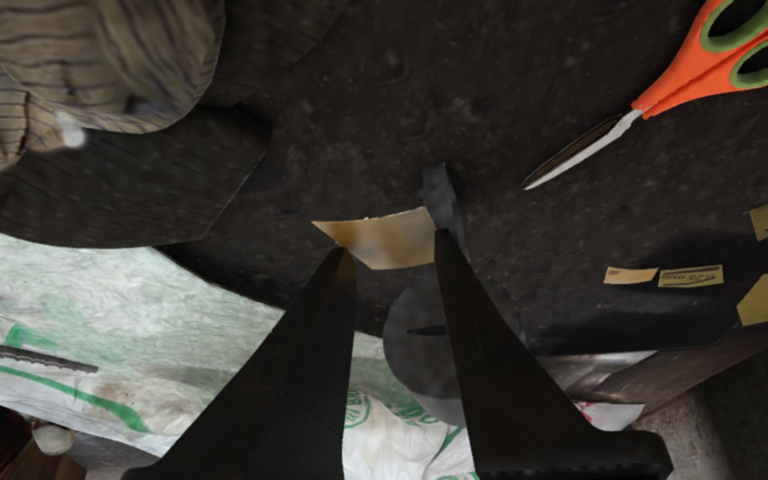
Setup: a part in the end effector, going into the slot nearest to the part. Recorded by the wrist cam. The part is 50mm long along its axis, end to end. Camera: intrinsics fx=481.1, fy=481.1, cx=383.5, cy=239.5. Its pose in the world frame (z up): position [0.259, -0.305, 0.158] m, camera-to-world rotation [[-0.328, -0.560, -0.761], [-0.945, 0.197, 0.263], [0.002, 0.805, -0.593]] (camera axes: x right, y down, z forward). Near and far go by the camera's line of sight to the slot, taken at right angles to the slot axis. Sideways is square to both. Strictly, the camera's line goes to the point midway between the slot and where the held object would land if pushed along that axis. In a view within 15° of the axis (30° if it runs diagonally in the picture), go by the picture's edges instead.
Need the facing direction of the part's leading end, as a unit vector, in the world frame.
[-0.95, -0.01, -0.30]
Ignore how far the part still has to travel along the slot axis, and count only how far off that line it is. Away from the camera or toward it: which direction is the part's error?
Away from the camera.
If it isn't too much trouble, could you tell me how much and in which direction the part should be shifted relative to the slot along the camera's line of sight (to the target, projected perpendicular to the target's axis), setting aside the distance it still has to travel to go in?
16.9 mm toward the camera
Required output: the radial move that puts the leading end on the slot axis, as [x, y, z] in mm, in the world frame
[0.0, -6.8, 15.5]
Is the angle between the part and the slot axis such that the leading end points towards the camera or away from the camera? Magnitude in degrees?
16 degrees away
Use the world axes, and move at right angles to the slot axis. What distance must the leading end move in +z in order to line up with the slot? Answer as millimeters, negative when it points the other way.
15.5
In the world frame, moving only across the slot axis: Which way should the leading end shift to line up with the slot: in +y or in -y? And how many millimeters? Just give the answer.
6.8 mm -y
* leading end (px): [411, 264]
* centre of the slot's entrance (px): [448, 329]
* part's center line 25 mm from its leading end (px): [388, 243]
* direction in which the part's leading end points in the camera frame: [0.32, 0.29, 0.90]
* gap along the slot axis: 21.3 mm
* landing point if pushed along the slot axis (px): [427, 294]
